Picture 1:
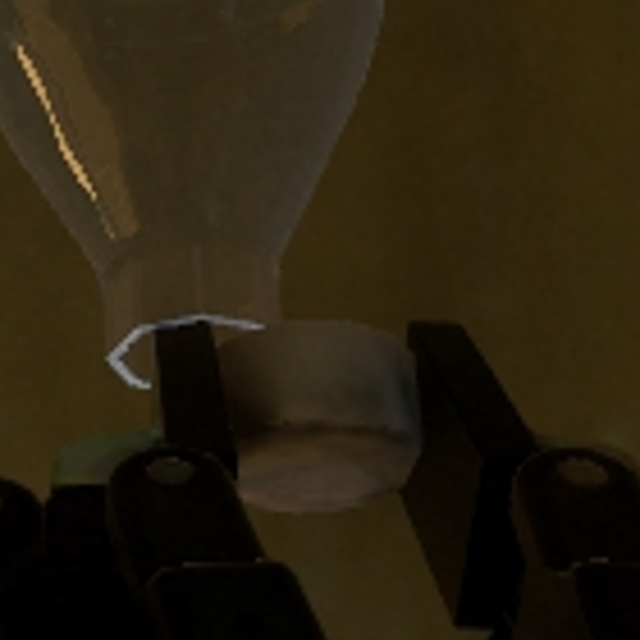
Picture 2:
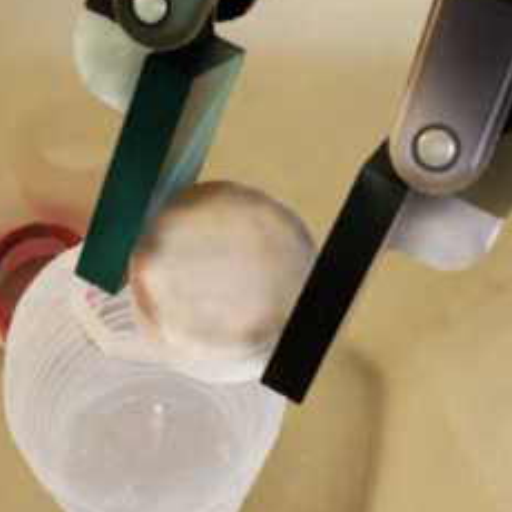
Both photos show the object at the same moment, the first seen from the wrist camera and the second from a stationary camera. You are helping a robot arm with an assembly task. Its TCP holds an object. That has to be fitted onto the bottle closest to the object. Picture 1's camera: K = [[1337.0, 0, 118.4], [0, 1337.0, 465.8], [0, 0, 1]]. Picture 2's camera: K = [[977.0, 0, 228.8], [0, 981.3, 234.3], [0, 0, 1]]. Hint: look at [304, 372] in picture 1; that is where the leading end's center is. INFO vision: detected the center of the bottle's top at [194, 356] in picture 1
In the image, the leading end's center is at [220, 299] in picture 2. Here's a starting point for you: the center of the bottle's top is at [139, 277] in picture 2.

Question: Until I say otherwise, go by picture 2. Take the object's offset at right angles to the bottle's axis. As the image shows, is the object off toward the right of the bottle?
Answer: Yes
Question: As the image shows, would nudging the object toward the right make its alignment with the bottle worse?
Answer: Yes
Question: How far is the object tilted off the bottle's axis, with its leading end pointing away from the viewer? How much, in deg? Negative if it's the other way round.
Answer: -4
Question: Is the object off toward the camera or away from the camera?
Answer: toward the camera
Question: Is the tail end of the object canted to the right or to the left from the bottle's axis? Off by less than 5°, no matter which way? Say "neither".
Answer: neither
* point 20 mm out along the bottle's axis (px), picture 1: [204, 501]
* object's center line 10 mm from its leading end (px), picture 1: [309, 442]
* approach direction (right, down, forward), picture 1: [-0.04, -0.93, 0.36]
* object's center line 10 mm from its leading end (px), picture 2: [224, 271]
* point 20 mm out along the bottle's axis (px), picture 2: [136, 226]
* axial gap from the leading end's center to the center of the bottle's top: 3.7 mm
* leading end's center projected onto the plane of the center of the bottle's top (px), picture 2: [219, 306]
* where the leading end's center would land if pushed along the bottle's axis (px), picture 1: [301, 346]
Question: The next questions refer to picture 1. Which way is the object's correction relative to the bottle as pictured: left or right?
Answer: Left
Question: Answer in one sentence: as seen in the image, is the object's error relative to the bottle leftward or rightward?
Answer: Its error is rightward.
